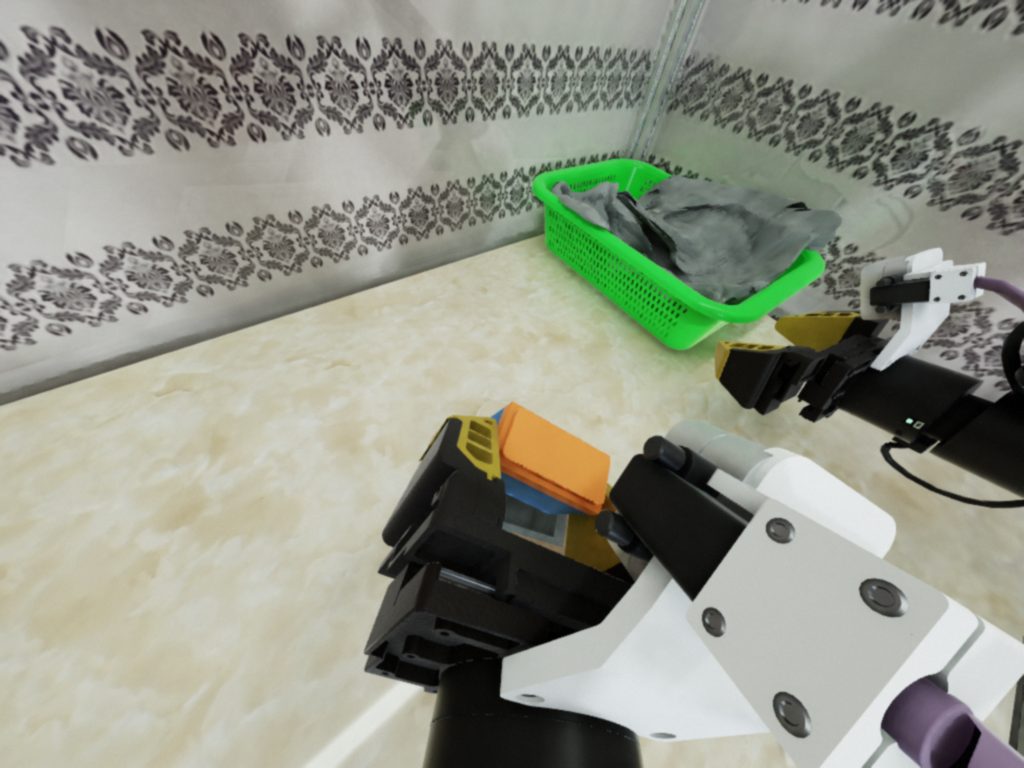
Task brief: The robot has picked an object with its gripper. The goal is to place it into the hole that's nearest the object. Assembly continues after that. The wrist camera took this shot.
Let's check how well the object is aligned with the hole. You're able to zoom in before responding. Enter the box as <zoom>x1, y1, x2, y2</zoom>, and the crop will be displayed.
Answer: <zoom>430, 330, 650, 550</zoom>
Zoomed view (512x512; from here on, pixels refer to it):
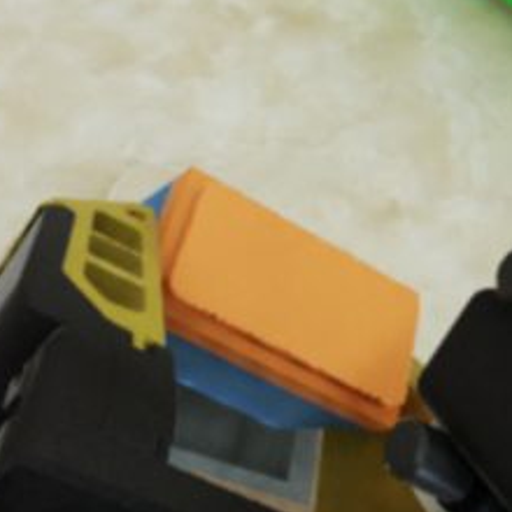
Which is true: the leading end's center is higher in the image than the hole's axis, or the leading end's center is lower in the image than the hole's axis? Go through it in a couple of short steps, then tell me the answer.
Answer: Leading end at (196, 323), hole at (193, 375)
Gap along the axis ≈ 1.4 mm
Pushed straight in, it lands at (194, 324)
Its miss has a component of 49.8 px up in the image
Scale that way ≈ 3.89 px/mm
Offset = 49.8 / 3.89 = 12.8 mm
Answer: Higher
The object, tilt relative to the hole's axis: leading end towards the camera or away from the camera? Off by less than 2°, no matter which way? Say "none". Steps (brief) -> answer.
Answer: Leading end at (196, 323)
50 mm back along its center line: (299, 295)
If it were straight, that would be at (301, 298)
The difference has a component of 1.1 px towards the camera
At about 3.87 px/mm, that's 1.1 / 3.87 = 0.3 mm
Its back end leans asin(0.3 / 50) = 0° that way
Answer: none
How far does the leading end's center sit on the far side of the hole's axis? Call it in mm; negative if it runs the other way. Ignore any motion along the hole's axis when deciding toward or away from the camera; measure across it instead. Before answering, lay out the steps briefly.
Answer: Leading end at (196, 323), hole at (193, 375)
Gap along the axis ≈ 1.4 mm
Pushed straight in, it lands at (194, 324)
Its miss has a component of 9.2 px away from the camera
Scale that way ≈ 3.33 px/mm
Offset = 9.2 / 3.33 = 2.8 mm
Answer: 2.8
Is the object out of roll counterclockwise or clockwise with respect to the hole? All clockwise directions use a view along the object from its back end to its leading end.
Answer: Clockwise
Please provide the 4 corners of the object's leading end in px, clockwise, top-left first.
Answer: (116, 219), (305, 318), (276, 429), (68, 329)
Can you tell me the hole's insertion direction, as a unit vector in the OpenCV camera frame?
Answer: [-0.44, 0.35, 0.83]
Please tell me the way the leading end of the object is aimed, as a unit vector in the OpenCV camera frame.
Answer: [-0.43, 0.36, 0.83]
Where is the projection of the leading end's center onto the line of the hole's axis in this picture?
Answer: (195, 374)
